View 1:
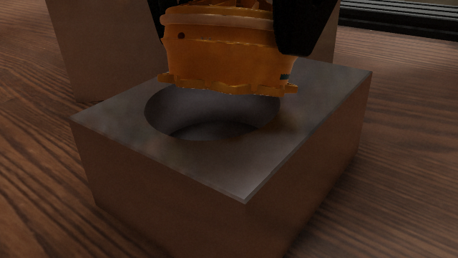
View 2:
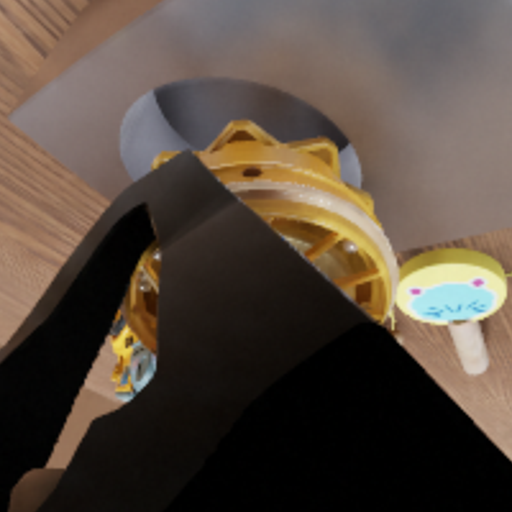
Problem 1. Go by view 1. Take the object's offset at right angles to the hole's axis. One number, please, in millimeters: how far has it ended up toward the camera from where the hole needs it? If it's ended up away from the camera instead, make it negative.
+4 mm
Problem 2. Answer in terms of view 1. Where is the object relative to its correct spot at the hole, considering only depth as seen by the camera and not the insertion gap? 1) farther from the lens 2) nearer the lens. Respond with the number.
2
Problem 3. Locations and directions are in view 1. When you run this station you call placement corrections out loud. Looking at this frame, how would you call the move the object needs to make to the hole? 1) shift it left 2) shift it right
1
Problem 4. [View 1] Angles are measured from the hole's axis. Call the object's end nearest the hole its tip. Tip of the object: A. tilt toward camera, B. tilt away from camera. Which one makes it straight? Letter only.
B
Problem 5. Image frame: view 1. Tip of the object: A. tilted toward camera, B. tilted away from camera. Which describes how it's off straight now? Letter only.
A
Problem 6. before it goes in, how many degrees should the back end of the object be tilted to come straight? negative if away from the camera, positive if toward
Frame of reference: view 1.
+17.5°
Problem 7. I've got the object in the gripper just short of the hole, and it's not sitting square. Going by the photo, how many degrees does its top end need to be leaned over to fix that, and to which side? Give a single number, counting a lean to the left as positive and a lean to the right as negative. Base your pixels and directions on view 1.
7.9°
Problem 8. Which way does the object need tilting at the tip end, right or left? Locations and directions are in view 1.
Right
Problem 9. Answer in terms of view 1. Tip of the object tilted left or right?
Left
